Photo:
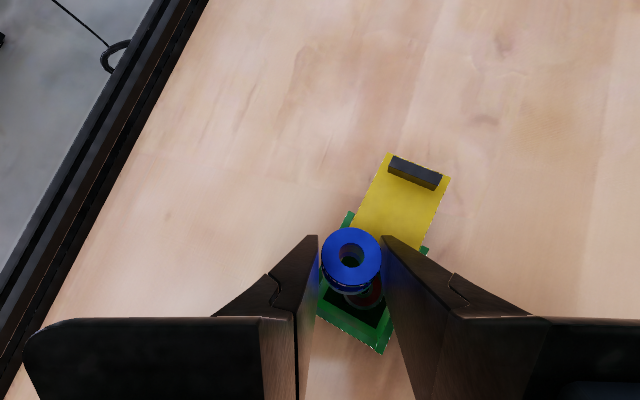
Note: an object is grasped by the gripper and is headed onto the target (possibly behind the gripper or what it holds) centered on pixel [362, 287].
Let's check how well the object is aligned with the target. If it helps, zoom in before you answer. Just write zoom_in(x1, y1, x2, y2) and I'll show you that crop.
zoom_in(280, 220, 410, 350)
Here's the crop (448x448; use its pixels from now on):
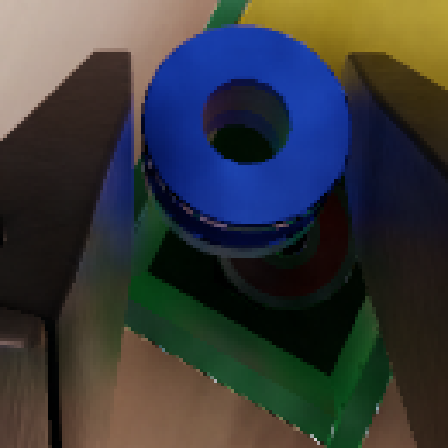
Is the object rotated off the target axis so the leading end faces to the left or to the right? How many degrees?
8° left
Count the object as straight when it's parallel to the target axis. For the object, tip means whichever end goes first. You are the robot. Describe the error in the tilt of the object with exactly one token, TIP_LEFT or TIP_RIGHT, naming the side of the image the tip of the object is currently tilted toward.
TIP_LEFT
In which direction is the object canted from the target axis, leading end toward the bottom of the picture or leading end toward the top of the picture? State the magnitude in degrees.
13° down
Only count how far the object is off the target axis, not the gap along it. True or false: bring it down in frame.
True
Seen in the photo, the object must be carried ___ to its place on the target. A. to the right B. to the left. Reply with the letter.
A
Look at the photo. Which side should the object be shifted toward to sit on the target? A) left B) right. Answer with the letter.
B
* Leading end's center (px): (236, 162)
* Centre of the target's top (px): (285, 231)
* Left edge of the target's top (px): (210, 231)
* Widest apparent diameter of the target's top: 157 px
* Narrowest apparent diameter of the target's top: 148 px
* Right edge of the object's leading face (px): (330, 165)
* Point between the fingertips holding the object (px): (234, 93)
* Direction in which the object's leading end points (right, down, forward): [0.02, 0.49, 0.87]
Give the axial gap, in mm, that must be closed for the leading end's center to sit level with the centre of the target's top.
Can't tell exactly from nearly end-on: about 13 to 28 mm. A side view would settle it.
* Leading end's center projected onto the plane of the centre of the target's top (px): (249, 172)
